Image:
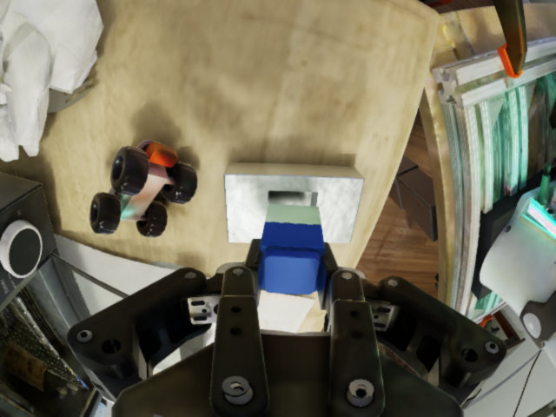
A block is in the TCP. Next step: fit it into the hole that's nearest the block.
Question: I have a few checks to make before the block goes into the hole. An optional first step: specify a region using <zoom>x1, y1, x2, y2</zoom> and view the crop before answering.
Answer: <zoom>230, 160, 370, 300</zoom>
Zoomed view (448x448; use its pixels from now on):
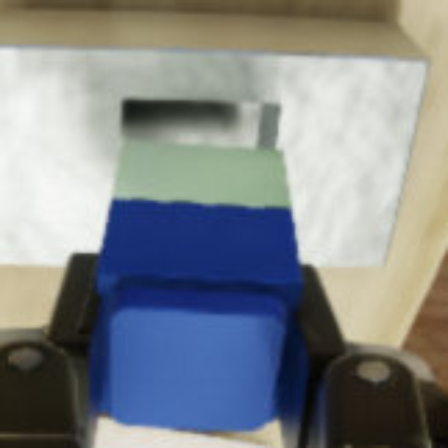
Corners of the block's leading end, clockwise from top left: (122, 139), (284, 148), (266, 277), (120, 269)
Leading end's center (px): (198, 212)
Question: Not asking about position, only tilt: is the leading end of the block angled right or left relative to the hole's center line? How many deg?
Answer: Right, 6 degrees
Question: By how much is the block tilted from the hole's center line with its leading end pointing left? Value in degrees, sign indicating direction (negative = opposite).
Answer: -6
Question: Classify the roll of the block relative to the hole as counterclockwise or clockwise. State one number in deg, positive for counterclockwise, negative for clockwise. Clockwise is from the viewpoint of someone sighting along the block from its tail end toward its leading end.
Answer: 1
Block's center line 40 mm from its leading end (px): (197, 349)
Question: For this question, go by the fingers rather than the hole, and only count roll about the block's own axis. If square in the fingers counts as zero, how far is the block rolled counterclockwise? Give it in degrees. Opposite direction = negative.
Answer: 0
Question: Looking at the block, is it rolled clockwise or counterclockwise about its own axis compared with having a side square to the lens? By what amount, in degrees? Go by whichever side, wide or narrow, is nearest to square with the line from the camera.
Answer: Clockwise, 3 degrees
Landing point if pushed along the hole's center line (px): (193, 183)
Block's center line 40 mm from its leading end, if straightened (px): (221, 347)
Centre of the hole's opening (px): (197, 171)
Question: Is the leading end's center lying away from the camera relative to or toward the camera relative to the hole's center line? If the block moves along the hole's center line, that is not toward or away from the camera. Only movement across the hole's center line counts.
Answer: Away
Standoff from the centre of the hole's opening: 11.3 mm
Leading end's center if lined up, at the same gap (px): (202, 199)
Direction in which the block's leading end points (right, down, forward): [0.05, -0.50, 0.87]
